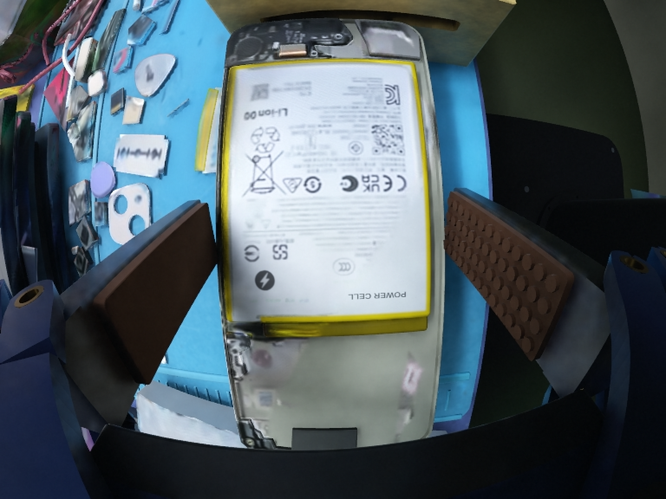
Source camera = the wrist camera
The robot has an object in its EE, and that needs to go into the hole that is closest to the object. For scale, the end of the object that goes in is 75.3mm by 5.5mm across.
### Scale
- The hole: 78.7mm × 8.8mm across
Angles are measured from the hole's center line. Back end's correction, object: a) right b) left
b
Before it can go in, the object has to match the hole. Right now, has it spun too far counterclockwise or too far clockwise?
clockwise
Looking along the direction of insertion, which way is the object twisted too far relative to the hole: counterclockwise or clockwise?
clockwise
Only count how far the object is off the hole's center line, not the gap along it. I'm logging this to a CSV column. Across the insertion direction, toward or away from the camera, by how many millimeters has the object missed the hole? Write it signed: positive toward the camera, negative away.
-1
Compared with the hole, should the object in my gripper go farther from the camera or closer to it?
It should go closer to the camera.
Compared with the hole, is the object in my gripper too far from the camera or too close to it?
It's too far from the camera.
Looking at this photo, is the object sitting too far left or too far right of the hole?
It's sitting too far left.
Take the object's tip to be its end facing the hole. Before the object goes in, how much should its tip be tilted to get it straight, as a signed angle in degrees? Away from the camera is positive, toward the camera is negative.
-3.9°
